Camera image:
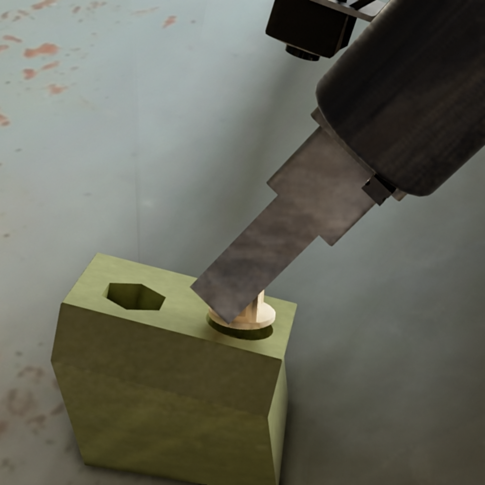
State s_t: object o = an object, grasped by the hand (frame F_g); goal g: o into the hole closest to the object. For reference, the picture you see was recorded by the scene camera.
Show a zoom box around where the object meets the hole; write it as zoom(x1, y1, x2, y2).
zoom(200, 260, 320, 380)
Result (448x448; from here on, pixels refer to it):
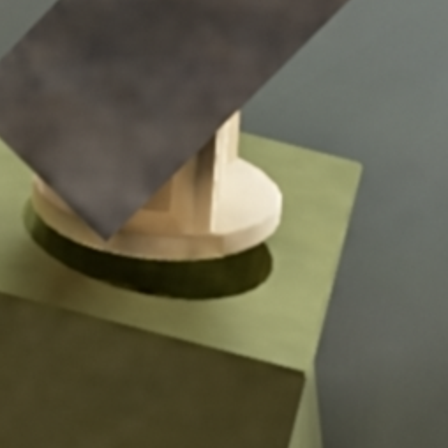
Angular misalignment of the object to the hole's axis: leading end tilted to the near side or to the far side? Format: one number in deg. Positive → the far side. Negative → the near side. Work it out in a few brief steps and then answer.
If it were straight, the object would be seen about 65° from end-on
It's seen about 67° from end-on
Its rear end leans 67 - 65 = 2° to the far side, so its leading end points to the near side
=> -2
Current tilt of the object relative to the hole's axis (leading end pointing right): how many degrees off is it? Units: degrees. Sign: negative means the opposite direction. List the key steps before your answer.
Leading end at [155, 210]
10 mm back along its center line: [163, 113]
If it were straight, that would be at [177, 116]
The difference has a component of 13.7 px left
At about 10.52 px/mm, that's 13.7 / 10.52 = 1.3 mm
Its rear end leans asin(1.3 / 10) = 7° that way, so its leading end points right
=> 7
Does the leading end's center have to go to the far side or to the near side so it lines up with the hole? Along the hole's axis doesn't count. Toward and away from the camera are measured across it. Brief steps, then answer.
Leading end at [155, 210], hole at [147, 238]
Gap along the axis ≈ 4.8 mm
Pushed straight in, it lands at [144, 254]
Its miss has a component of 16.6 px to the near side
Scale that way ≈ 4.41 px/mm
Offset = 16.6 / 4.41 = 3.8 mm
=> far side
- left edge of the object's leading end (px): [31, 196]
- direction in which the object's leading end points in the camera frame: [-0.08, 0.94, 0.34]
